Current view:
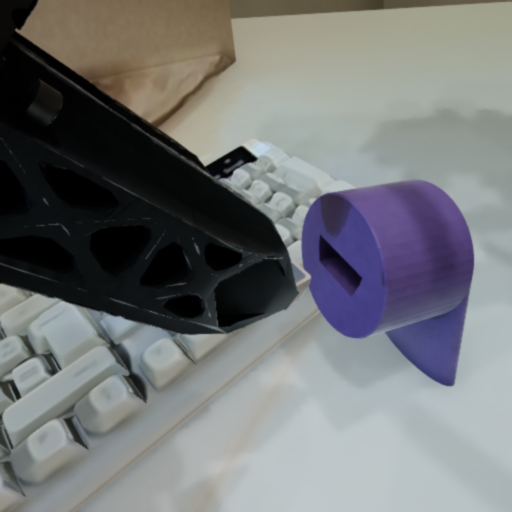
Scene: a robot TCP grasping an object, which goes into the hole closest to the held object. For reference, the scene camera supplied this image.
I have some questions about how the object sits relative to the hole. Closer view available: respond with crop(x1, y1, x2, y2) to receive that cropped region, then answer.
crop(220, 110, 430, 320)
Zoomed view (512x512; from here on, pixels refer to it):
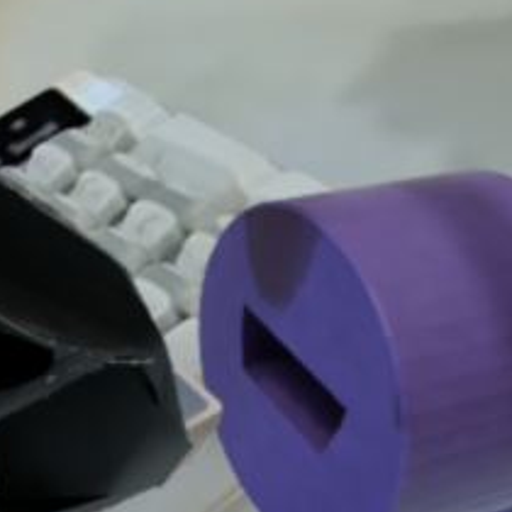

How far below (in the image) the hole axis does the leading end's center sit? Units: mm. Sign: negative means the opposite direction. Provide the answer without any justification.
-3.9

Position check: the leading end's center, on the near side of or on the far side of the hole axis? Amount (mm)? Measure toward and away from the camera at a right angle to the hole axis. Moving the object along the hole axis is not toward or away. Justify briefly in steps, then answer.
Leading end at (163, 377), hole at (285, 382)
Gap along the axis ≈ 23.3 mm
Pushed straight in, it lands at (335, 339)
Its miss has a component of 57.7 px to the near side
Scale that way ≈ 4.35 px/mm
Offset = 57.7 / 4.35 = 13.3 mm
So: Near side, 13.3 mm

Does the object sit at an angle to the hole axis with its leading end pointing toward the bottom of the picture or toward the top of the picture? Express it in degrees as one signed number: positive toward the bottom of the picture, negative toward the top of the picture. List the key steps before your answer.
Leading end at (163, 377)
10 mm back along its center line: (88, 416)
If it were straight, that would be at (81, 395)
The difference has a component of 22.2 px toward the bottom of the picture
At about 9.16 px/mm, that's 22.2 / 9.16 = 2.4 mm
Its rear end leans asin(2.4 / 10) = 14° that way, so its leading end points toward the top of the picture
So: -14

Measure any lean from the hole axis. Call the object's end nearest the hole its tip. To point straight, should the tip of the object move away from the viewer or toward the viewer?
away

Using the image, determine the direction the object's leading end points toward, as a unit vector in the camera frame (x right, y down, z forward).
[0.84, -0.42, 0.33]

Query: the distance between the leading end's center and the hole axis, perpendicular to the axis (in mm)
13.8 mm
